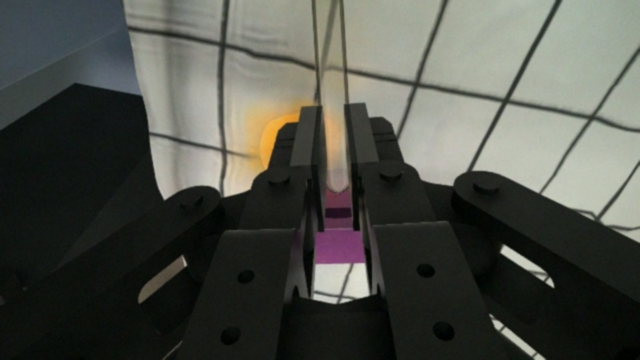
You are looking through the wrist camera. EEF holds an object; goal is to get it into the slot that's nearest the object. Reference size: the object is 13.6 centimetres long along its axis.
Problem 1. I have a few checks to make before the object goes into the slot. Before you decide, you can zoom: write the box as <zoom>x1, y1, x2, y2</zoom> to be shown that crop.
<zoom>250, 60, 460, 270</zoom>
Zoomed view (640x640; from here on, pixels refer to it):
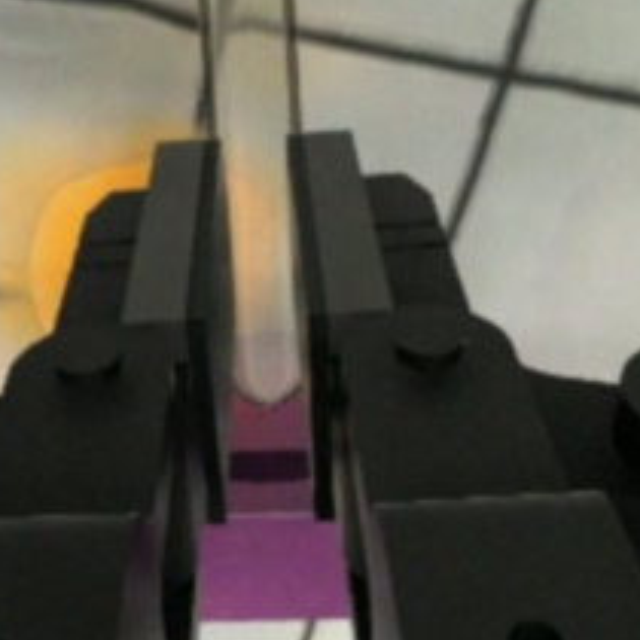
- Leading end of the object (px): [269, 406]
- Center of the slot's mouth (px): [271, 466]
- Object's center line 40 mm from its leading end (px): [250, 63]
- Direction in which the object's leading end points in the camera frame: [0.07, 0.92, 0.40]
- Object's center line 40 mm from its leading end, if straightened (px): [253, 87]
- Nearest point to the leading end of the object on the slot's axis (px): [267, 380]
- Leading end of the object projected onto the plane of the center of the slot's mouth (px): [273, 493]

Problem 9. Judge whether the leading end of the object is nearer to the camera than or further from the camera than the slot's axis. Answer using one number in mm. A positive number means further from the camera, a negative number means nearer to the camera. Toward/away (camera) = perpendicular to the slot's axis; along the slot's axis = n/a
-5.2

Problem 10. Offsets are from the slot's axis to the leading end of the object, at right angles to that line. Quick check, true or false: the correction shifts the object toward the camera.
False

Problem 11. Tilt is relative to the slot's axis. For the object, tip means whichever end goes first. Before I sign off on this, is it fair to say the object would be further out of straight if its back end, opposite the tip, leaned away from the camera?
Yes

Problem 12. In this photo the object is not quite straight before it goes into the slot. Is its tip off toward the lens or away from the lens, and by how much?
Toward the lens, 13°
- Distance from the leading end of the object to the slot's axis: 5.2 mm
